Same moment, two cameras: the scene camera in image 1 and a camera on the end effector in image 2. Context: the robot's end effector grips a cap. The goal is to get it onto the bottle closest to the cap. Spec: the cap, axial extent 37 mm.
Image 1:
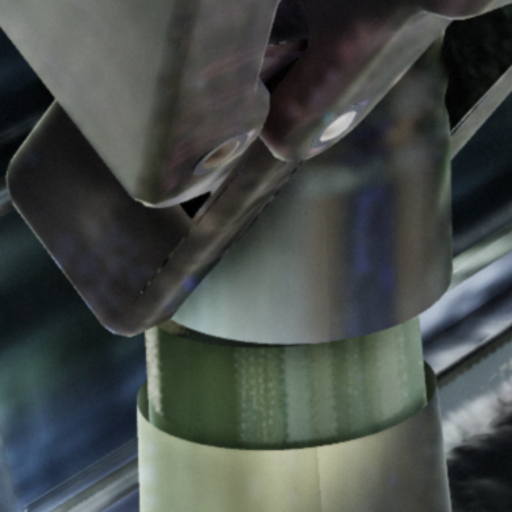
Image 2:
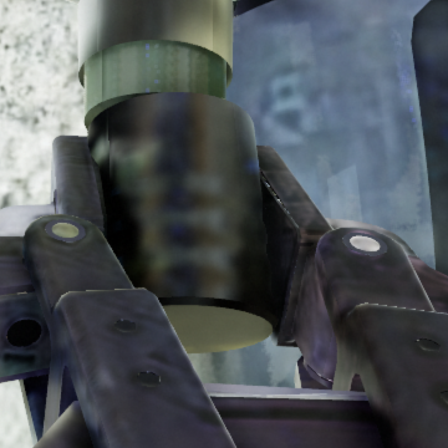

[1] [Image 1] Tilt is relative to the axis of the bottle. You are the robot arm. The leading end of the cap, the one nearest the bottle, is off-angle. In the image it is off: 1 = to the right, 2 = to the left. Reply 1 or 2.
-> 2
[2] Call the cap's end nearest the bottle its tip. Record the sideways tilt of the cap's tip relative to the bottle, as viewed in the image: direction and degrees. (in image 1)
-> Left, 1.7°
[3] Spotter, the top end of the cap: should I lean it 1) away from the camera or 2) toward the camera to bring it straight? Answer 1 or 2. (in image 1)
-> 1
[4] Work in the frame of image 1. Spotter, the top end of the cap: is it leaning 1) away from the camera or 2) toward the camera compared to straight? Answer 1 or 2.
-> 2
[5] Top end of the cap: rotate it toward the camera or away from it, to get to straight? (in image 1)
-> Away
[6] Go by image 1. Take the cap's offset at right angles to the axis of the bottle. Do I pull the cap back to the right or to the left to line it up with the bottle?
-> left
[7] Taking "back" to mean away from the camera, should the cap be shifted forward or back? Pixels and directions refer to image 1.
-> back
